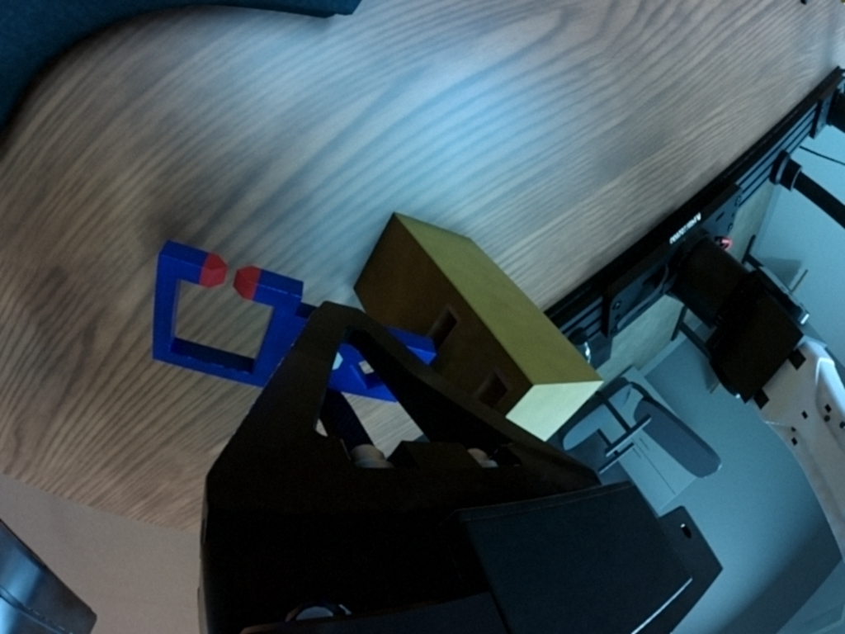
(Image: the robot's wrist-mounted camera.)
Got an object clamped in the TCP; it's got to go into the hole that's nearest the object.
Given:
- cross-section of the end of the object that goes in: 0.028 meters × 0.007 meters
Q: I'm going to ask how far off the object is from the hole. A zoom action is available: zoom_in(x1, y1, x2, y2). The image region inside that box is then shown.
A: zoom_in(110, 180, 520, 590)
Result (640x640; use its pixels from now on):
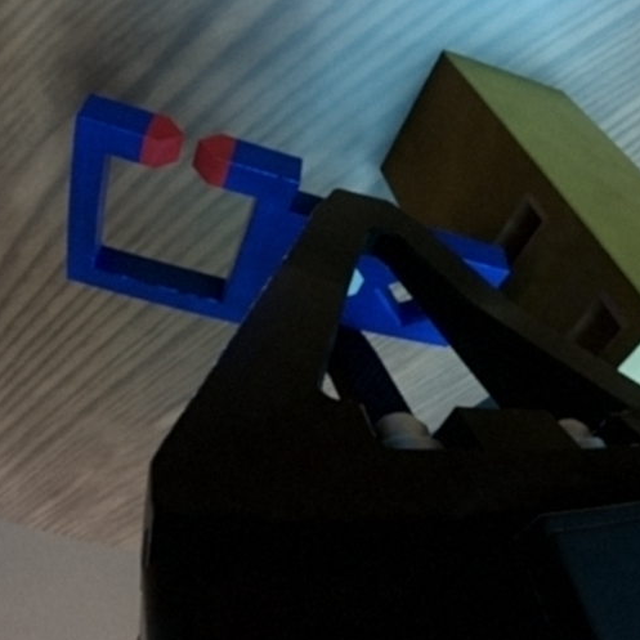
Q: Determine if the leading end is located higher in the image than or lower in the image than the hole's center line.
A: lower
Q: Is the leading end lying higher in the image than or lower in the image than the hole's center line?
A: lower
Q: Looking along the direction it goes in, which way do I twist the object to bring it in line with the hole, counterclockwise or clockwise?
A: Twist it 6° counterclockwise.
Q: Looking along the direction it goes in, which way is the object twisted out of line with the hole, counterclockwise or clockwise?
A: It's twisted 6° clockwise out of line.
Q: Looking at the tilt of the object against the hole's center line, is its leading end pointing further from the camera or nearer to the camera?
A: nearer
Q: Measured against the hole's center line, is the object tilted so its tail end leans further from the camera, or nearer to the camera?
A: further
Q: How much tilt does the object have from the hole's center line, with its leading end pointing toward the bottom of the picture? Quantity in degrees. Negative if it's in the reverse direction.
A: +10
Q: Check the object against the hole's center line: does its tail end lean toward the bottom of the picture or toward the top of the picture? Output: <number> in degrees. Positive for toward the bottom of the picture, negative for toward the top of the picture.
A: -10
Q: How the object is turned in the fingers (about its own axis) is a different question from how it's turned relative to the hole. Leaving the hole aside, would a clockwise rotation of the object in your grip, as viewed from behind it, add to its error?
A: Yes
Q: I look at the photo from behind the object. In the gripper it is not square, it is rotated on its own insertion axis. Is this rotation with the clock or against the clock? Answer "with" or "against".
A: with
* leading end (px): (474, 300)
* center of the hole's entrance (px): (500, 257)
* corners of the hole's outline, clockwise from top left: (525, 197), (543, 221), (478, 313), (463, 288)
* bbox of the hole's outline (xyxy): [463, 197, 543, 313]
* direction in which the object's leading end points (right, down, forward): [0.85, 0.26, 0.45]
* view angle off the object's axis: 62°
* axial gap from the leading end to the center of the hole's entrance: 7 mm
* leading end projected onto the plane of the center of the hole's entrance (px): (498, 301)
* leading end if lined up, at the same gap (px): (476, 255)
